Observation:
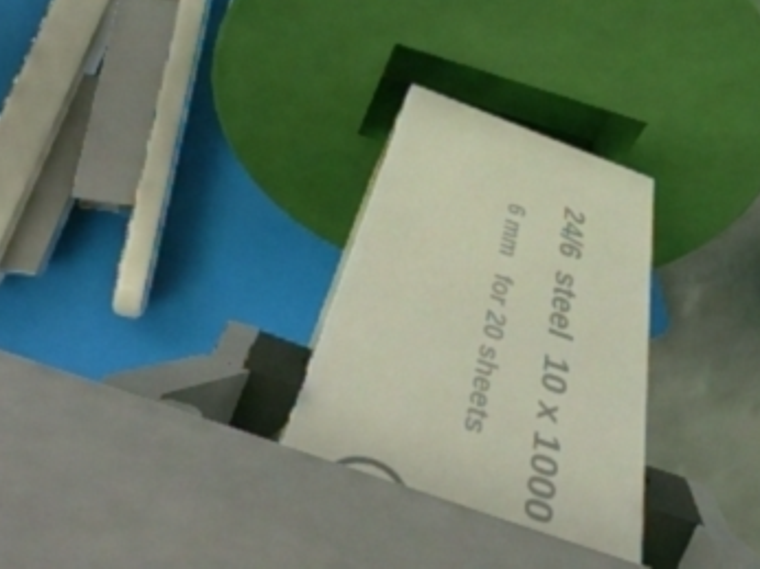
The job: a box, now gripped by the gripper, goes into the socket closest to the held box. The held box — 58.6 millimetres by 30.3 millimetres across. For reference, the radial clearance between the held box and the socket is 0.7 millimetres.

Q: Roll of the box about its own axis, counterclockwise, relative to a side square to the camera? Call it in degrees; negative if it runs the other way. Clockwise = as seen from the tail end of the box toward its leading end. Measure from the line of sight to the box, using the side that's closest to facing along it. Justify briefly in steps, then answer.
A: Across its leading end, its midline runs from (391, 131) to (626, 222)
Square to the camera, that would run from (385, 152) to (635, 202)
So it's rolled about 13° clockwise
=> -13
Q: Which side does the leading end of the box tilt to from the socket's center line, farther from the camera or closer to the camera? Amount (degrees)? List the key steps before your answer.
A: If it were straight, the box would be seen about 50° from end-on
It's seen about 41° from end-on
Its tail end leans 50 - 41 = 9° closer to the camera, so its leading end points farther from the camera
=> 9 degrees farther
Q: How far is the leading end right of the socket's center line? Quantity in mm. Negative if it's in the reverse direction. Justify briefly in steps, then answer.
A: Leading end at (510, 177), socket at (501, 128)
Gap along the axis ≈ 8.0 mm
Pushed straight in, it lands at (513, 151)
Its miss has a component of 14.7 px right
Scale that way ≈ 4.3 px/mm
Offset = 14.7 / 4.3 = 3.4 mm
=> 3.4
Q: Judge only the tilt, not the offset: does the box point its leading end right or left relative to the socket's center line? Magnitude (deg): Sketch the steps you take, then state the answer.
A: Leading end at (510, 177)
50 mm back along its center line: (476, 348)
If it were straight, that would be at (492, 374)
The difference has a component of 18.9 px left
At about 5.19 px/mm, that's 18.9 / 5.19 = 3.6 mm
Its tail end leans asin(3.6 / 50) = 4° that way, so its leading end points right
=> 4 degrees right
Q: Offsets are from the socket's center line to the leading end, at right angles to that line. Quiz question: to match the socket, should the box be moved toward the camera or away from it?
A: Toward it
